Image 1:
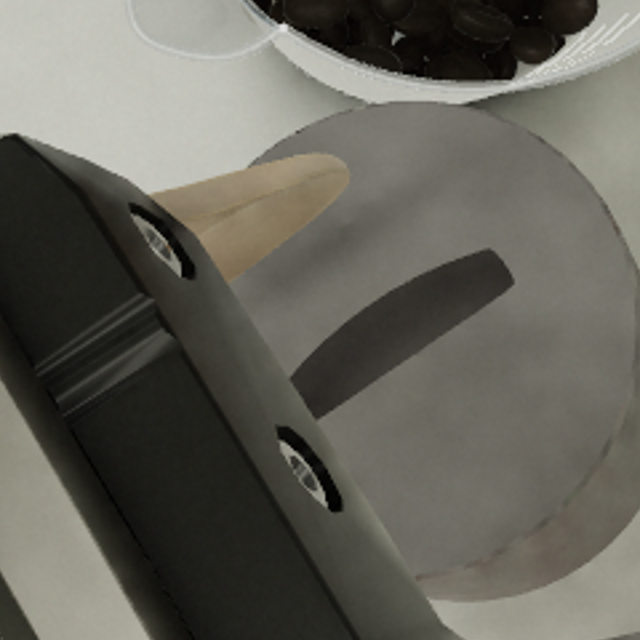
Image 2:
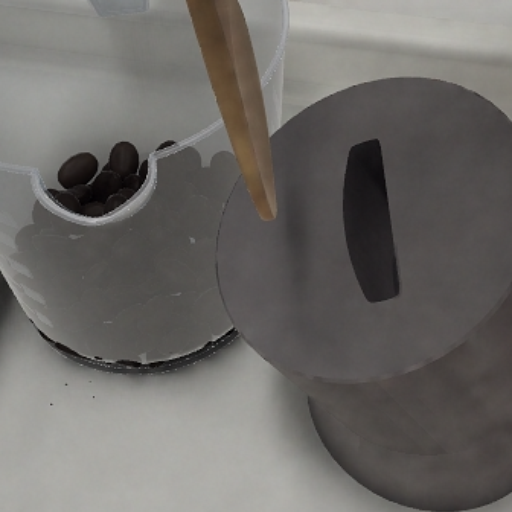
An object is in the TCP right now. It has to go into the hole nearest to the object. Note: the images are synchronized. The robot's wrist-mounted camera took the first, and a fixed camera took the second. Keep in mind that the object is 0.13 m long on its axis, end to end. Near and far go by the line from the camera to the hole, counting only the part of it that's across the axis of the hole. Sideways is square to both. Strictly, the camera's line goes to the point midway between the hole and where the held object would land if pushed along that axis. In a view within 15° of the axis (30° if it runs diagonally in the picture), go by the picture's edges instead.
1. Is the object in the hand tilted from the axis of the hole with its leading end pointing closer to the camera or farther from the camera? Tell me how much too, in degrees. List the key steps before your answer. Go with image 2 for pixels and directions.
Leading end at (266, 172)
30 mm back along its center line: (231, 73)
If it were straight, that would be at (178, 70)
The difference has a component of 30.3 px closer to the camera
At about 4.85 px/mm, that's 30.3 / 4.85 = 6.2 mm
Its back end leans asin(6.2 / 30) = 12° that way, so its leading end points farther from the camera
Answer: farther, 12 degrees

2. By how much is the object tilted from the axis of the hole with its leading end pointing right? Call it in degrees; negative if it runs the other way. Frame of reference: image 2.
-11

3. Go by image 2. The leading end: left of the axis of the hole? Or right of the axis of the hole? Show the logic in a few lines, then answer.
Leading end at (266, 172), hole at (366, 219)
Gap along the axis ≈ 27.5 mm
Pushed straight in, it lands at (328, 244)
Its miss has a component of 45.3 px left
Scale that way ≈ 5.33 px/mm
Offset = 45.3 / 5.33 = 8.5 mm
Answer: left
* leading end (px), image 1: (269, 241)
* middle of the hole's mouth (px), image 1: (387, 332)
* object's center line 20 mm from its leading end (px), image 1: (218, 242)
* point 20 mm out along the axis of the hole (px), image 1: (342, 296)
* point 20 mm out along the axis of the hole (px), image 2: (326, 166)
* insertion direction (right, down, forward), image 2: [0.41, 0.42, 0.81]
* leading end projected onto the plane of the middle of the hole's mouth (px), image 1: (337, 296)
